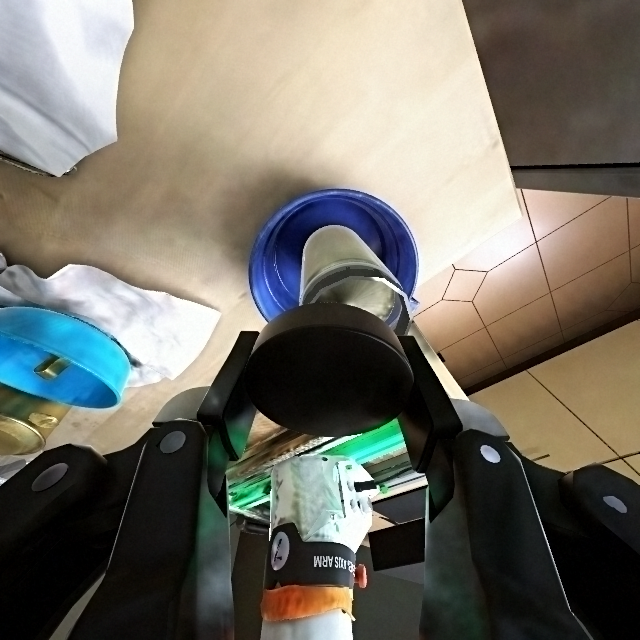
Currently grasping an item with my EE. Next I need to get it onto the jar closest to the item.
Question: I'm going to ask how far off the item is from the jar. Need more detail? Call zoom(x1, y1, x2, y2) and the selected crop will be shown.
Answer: zoom(150, 170, 480, 500)
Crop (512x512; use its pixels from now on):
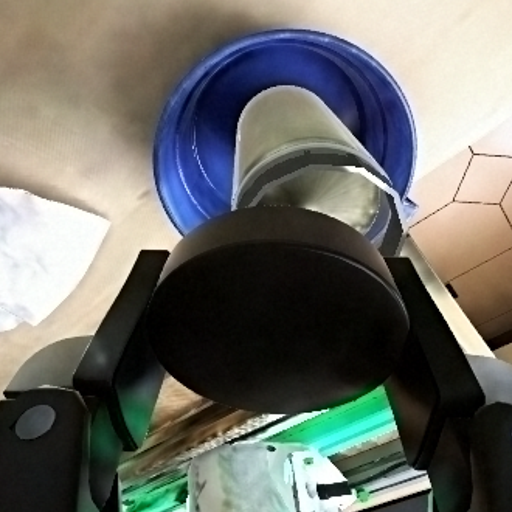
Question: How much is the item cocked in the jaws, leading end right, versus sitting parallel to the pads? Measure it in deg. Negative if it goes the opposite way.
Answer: 0
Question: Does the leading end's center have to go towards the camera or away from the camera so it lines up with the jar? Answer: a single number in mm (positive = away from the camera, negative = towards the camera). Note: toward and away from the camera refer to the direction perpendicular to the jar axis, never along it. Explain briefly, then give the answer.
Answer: Leading end at (275, 301), jar at (320, 244)
Gap along the axis ≈ 17.0 mm
Pushed straight on, it lands at (272, 256)
Its miss has a component of 3.3 px away from the camera
Scale that way ≈ 2.97 px/mm
Offset = 3.3 / 2.97 = 1.1 mm
Final answer: -1.1
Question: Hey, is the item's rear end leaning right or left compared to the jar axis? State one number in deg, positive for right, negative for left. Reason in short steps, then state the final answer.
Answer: Leading end at (275, 301)
10 mm back along its center line: (276, 335)
If it were straight, that would be at (278, 335)
The difference has a component of 2.4 px left
At about 4.82 px/mm, that's 2.4 / 4.82 = 0.5 mm
Its rear end leans asin(0.5 / 10) = 3° that way, so its leading end points right
Final answer: -3
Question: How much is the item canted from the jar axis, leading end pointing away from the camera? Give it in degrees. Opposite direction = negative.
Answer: 1
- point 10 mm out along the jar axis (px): (327, 268)
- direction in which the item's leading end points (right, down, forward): [0.02, -0.55, 0.84]
